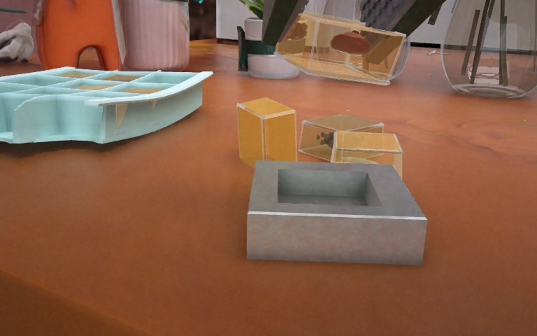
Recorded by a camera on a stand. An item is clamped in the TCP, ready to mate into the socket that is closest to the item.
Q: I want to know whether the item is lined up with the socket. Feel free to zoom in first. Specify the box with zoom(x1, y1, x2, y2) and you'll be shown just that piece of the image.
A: zoom(190, 0, 500, 310)
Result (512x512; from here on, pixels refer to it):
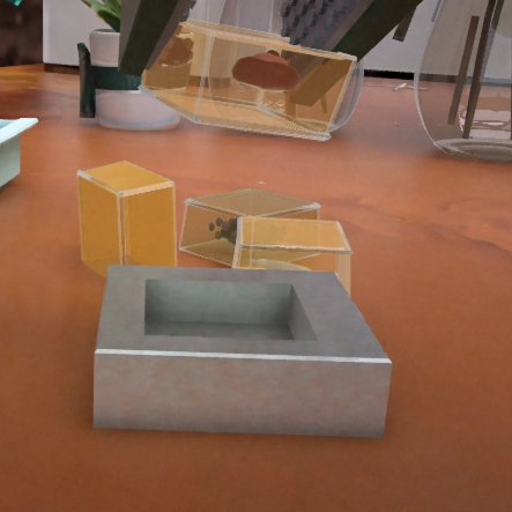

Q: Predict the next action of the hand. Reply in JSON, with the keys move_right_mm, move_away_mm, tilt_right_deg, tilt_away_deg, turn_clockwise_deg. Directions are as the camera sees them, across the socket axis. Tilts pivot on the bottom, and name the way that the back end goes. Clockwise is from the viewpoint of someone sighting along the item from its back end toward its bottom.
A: {"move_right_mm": 1.3, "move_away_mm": -3.5, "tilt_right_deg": -9, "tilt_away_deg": 0, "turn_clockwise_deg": 20}

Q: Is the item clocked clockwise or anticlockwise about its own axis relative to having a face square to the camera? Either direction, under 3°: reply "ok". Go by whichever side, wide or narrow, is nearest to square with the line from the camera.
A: Anticlockwise

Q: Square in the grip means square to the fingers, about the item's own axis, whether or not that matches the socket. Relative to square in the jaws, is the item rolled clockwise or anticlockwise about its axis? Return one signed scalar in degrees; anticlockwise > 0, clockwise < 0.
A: 9
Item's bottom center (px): (229, 116)
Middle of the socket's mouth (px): (224, 307)
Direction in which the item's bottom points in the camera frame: [-0.19, 0.93, 0.31]
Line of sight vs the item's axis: 83°
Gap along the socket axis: 37.5 mm
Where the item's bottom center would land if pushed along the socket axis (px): (218, 301)
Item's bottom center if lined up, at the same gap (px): (235, 119)
